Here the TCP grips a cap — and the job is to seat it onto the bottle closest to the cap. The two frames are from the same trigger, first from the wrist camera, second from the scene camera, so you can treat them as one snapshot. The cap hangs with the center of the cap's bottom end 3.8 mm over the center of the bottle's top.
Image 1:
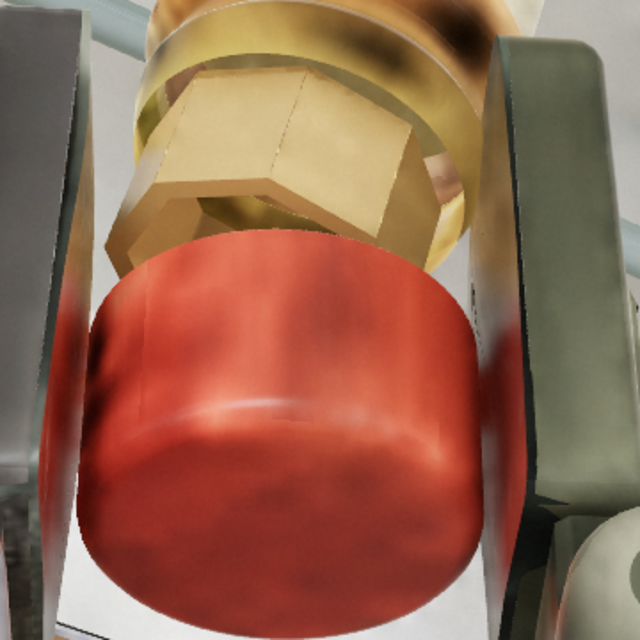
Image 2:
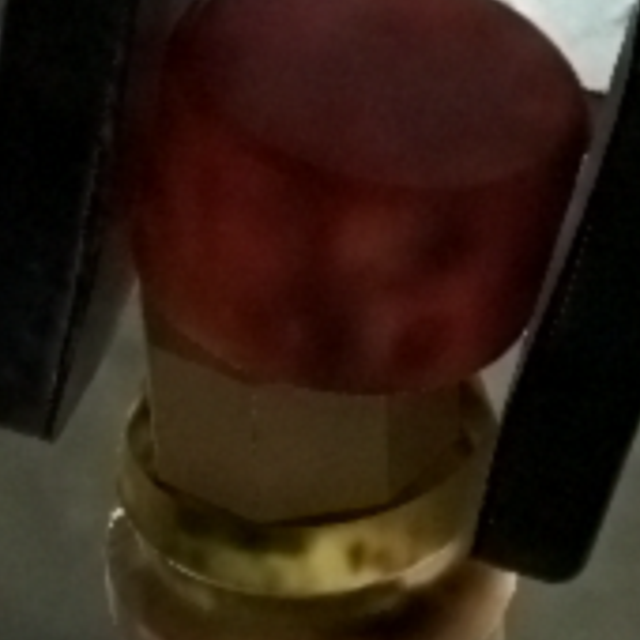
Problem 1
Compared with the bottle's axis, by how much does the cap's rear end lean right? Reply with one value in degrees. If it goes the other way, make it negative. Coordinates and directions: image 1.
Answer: 12.9
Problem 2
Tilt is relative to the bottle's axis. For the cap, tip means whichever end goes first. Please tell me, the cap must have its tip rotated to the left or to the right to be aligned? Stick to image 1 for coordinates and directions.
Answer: To the right.
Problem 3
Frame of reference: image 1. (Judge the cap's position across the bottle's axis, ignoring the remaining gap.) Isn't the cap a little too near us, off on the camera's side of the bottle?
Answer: No
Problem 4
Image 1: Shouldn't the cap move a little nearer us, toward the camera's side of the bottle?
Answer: Yes
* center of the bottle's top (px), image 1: x=257, y=284
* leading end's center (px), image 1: x=284, y=355
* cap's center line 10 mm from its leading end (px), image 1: x=279, y=486
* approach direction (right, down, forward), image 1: [0.17, -0.72, 0.67]
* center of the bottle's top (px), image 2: x=299, y=288
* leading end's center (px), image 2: x=338, y=255
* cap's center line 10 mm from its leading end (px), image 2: x=370, y=121
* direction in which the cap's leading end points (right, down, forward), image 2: [-0.29, 0.81, 0.52]
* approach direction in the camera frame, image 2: [-0.07, 0.87, 0.50]
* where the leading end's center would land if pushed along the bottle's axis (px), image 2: x=340, y=307
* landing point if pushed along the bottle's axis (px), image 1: x=299, y=311
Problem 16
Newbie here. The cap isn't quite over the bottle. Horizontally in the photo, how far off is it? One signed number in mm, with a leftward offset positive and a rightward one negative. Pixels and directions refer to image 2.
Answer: -2 mm
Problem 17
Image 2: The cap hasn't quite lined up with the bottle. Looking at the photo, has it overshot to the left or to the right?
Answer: It has overshot to the right.
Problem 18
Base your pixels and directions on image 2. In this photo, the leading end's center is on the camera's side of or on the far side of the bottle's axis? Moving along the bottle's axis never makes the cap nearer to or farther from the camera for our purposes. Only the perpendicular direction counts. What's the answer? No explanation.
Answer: camera's side
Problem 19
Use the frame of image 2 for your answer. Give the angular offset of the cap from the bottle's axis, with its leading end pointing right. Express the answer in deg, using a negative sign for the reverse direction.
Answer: -11.8
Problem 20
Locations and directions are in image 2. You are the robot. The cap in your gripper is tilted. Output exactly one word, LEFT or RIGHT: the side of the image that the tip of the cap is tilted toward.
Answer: LEFT
